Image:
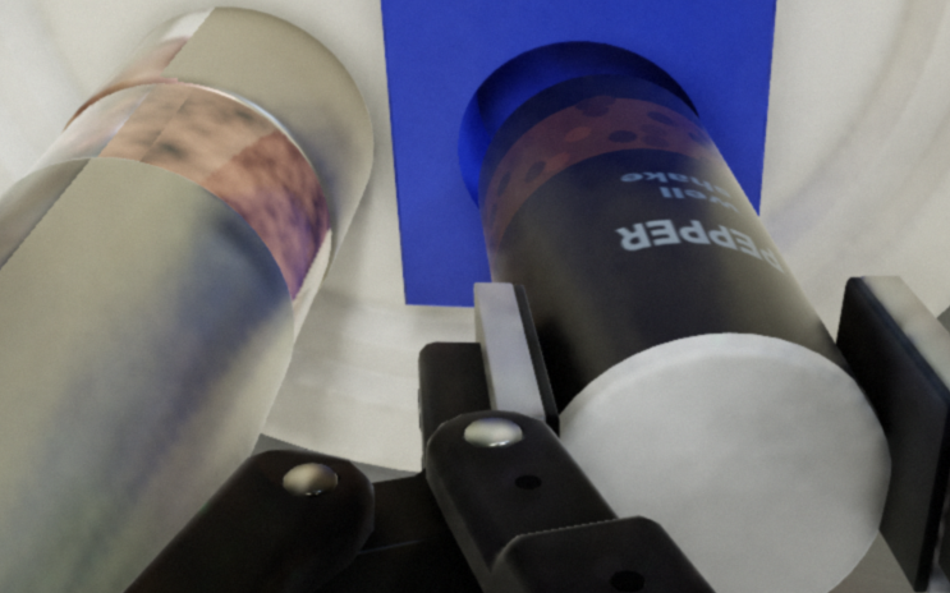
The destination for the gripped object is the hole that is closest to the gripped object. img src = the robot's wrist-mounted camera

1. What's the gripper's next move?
Tilt the gripped object's back end 12 deg to the left and 7 deg further from the camera, pivoting on its leading end. Move the gripped object 3 mm to the left and 1 mm nearer to the camera. Then push it straight in.
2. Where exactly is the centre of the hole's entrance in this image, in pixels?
(580, 156)
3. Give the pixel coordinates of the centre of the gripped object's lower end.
(596, 186)
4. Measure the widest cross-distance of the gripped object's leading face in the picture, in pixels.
241 px
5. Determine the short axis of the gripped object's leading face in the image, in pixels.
215 px
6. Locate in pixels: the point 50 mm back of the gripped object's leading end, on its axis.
(652, 336)
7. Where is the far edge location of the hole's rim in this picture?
(564, 259)
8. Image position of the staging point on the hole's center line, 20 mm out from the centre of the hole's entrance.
(570, 215)
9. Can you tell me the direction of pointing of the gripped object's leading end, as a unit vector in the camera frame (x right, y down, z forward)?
[-0.03, -0.45, 0.89]
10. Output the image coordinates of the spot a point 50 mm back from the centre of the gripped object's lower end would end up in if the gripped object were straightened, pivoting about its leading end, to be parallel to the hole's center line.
(571, 364)
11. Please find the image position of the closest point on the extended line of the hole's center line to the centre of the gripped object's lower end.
(576, 177)
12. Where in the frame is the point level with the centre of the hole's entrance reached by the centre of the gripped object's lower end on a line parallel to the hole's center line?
(599, 164)
